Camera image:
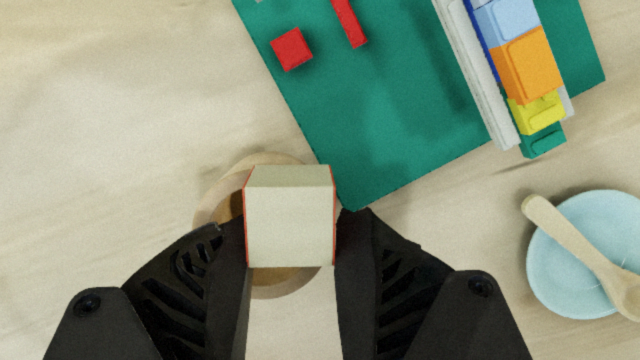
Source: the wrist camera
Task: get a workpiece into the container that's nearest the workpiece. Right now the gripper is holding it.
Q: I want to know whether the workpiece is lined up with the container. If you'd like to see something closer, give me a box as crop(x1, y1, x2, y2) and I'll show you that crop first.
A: crop(180, 30, 510, 360)
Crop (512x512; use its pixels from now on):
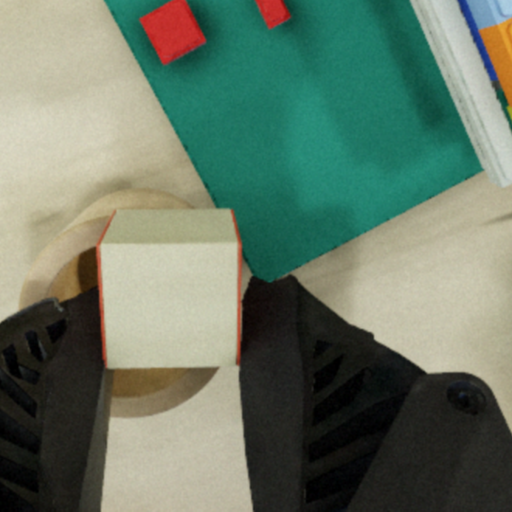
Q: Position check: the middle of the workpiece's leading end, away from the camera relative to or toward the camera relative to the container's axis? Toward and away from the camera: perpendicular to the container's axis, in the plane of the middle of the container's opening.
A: toward
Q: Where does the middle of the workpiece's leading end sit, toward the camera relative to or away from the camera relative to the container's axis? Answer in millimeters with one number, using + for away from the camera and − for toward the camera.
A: -19.9
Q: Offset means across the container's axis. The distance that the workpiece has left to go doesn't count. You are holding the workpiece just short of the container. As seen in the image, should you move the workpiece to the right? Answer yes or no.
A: No
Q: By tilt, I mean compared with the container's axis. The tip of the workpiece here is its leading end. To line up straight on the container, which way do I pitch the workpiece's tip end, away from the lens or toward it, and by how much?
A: Away from the lens, 5°
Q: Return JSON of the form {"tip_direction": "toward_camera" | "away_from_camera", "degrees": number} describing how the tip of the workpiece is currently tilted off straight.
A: {"tip_direction": "toward_camera", "degrees": 5}
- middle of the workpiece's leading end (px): x=174, y=262
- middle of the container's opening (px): x=126, y=321
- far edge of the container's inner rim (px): x=109, y=395
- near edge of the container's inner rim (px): x=143, y=243
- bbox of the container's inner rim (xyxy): [43, 241, 207, 397]
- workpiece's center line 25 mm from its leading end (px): x=171, y=300
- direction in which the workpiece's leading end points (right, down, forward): [-0.04, -0.29, 0.96]
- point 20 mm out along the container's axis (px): x=116, y=351
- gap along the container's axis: 3.1 mm
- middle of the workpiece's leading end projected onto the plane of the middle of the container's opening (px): x=175, y=259
